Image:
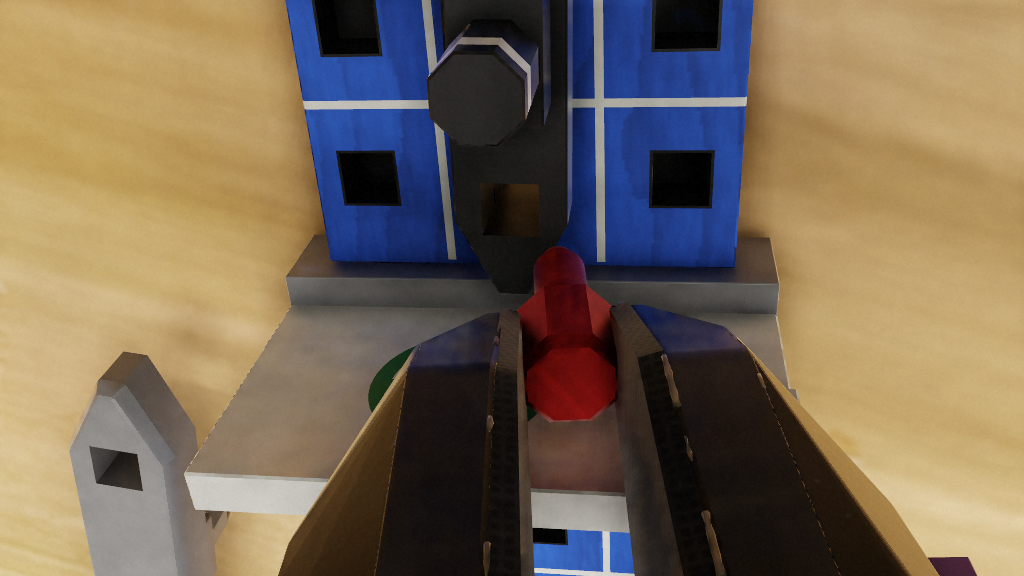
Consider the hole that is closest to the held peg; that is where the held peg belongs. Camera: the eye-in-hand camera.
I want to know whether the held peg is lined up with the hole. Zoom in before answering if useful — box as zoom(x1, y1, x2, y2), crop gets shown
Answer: zoom(420, 130, 710, 420)
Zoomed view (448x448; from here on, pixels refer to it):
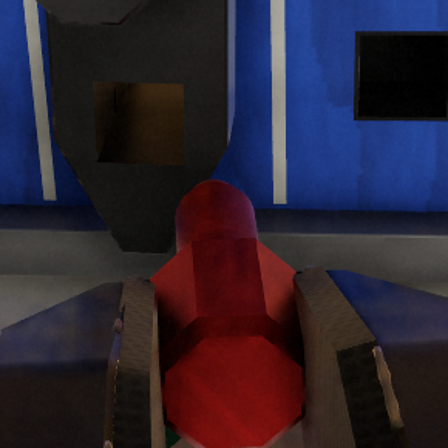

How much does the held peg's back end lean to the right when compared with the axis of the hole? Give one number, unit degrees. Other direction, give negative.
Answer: 8

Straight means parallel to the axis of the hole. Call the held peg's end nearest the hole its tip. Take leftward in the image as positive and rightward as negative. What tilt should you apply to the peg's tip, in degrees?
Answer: -8°

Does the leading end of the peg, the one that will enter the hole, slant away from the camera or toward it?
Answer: away

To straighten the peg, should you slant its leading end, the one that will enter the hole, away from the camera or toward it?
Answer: toward

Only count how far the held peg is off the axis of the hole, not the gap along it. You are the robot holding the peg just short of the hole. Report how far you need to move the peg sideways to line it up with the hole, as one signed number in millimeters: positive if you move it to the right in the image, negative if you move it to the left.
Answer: -7.5 mm

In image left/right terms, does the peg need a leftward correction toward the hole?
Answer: Yes

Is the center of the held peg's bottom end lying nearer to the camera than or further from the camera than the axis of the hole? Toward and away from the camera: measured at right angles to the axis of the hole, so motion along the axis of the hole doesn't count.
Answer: Further

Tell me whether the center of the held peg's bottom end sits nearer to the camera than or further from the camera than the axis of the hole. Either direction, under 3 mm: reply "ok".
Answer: ok

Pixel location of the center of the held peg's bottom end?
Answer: (212, 200)

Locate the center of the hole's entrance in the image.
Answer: (139, 124)

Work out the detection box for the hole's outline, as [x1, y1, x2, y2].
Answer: [92, 81, 185, 165]

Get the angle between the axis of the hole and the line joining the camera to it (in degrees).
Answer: 27 degrees

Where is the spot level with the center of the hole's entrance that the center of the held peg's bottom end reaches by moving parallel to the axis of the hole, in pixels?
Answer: (219, 168)

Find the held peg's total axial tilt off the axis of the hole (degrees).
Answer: 9 degrees
